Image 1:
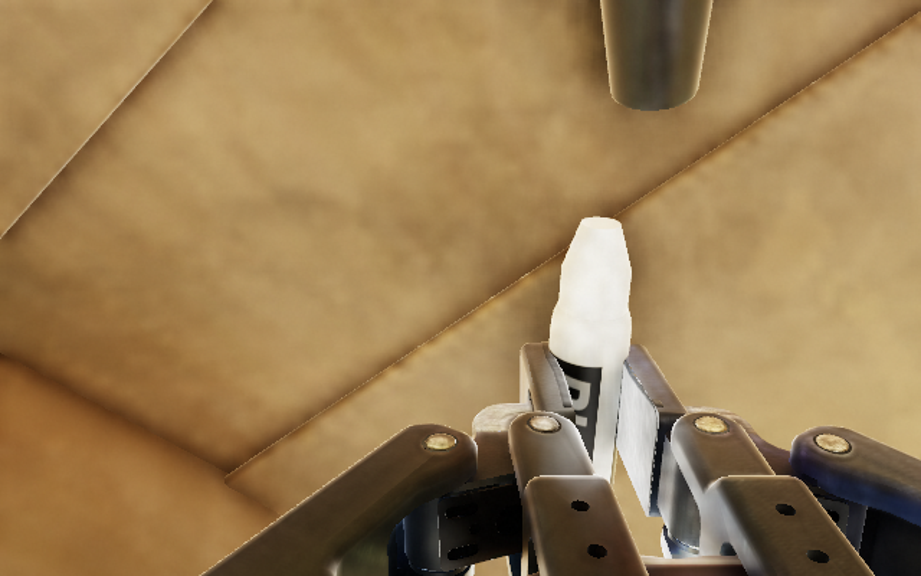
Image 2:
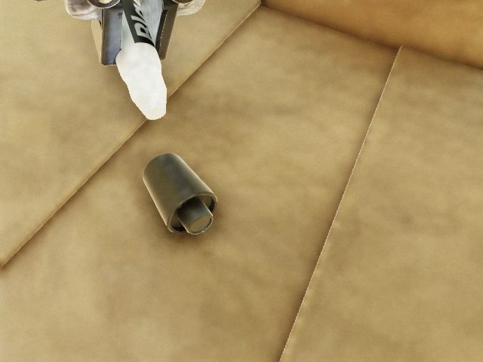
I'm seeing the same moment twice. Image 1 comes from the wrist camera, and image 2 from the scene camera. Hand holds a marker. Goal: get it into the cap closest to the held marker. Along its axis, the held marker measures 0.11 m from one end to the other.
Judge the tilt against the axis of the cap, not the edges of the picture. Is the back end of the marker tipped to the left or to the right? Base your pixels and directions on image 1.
left
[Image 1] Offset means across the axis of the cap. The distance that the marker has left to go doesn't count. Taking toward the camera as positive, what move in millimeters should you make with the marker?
-4.4 mm
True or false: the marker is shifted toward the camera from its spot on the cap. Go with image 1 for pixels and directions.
True
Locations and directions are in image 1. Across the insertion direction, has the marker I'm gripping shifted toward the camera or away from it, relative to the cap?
It has shifted toward the camera.
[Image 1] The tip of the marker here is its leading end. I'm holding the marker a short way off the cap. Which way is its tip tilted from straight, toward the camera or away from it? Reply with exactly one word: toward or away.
away
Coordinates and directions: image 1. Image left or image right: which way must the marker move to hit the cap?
Image right
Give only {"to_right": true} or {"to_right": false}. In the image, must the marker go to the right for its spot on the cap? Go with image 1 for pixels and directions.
{"to_right": true}
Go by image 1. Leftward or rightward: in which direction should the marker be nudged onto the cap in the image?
Rightward
